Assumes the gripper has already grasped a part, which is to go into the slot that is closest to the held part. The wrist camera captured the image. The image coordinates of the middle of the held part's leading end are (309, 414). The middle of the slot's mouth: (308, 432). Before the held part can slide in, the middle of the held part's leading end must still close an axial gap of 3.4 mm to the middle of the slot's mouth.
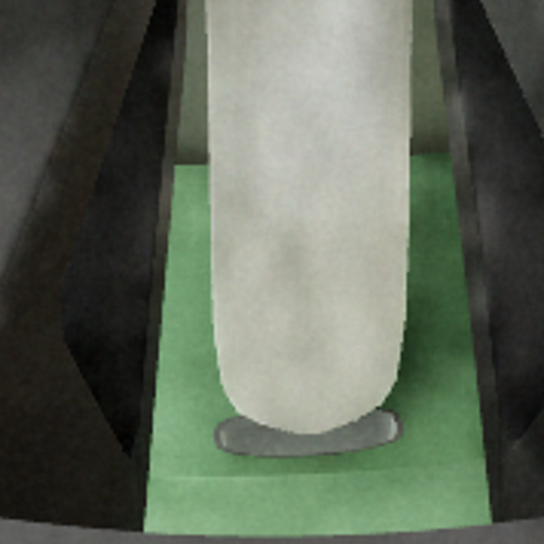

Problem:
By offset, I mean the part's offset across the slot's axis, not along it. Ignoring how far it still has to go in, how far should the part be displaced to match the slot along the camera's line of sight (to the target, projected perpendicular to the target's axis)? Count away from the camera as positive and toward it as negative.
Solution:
-1.5 mm
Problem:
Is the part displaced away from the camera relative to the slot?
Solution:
Yes
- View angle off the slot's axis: 31°
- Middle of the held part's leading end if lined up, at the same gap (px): (308, 421)
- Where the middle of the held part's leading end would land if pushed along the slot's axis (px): (309, 424)
